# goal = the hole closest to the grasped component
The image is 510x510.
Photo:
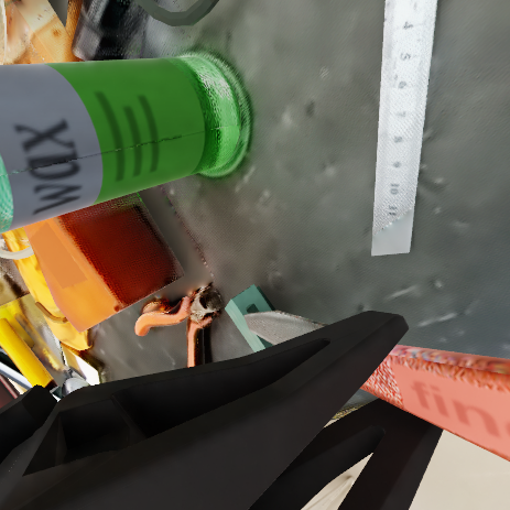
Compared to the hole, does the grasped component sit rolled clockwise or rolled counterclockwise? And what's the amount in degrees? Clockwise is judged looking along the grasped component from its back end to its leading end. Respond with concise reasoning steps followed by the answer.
Across its leading end, its midline runs from [244, 314] to [251, 330]
Matched to the hole, that would run from [242, 314] to [252, 330]
So it's rolled about 10° clockwise
So: 10° clockwise
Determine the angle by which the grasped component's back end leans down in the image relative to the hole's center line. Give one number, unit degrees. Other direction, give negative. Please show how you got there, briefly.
Leading end at [247, 322]
50 mm back along its center line: [283, 332]
If it were straight, that would be at [266, 309]
The difference has a component of 22.3 px down in the image
At about 2.55 px/mm, that's 22.3 / 2.55 = 8.7 mm
Its back end leans asin(8.7 / 50) = 10° that way, so its leading end points up in the image
So: 10
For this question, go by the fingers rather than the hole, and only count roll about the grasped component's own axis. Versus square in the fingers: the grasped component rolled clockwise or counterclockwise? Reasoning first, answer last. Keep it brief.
Across its leading end, its midline runs from [244, 314] to [251, 330]
Square in the fingers, that would run from [242, 314] to [252, 329]
So it's rolled about 11° clockwise
So: Clockwise
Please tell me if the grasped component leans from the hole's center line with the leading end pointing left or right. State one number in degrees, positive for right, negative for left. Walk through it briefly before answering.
Leading end at [247, 322]
50 mm back along its center line: [283, 332]
If it were straight, that would be at [266, 309]
The difference has a component of 18.4 px right
At about 2.51 px/mm, that's 18.4 / 2.51 = 7.3 mm
Its back end leans asin(7.3 / 50) = 8° that way, so its leading end points left
So: -8
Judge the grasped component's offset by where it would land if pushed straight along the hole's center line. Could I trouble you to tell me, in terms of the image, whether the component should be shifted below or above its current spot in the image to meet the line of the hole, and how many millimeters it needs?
Above, 2.0 mm
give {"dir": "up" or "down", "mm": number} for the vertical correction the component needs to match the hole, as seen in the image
{"dir": "up", "mm": 2.0}
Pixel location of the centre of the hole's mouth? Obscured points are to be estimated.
[258, 319]
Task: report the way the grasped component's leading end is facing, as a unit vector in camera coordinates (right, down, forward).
[-0.31, -0.06, 0.95]
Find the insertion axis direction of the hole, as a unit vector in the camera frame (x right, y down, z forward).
[-0.17, 0.12, 0.98]
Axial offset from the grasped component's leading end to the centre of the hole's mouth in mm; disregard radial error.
Unclear from nearly end-on: roughly 0 to 21 mm. A side view would help.
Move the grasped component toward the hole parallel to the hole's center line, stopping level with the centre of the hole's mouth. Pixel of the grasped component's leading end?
[246, 323]
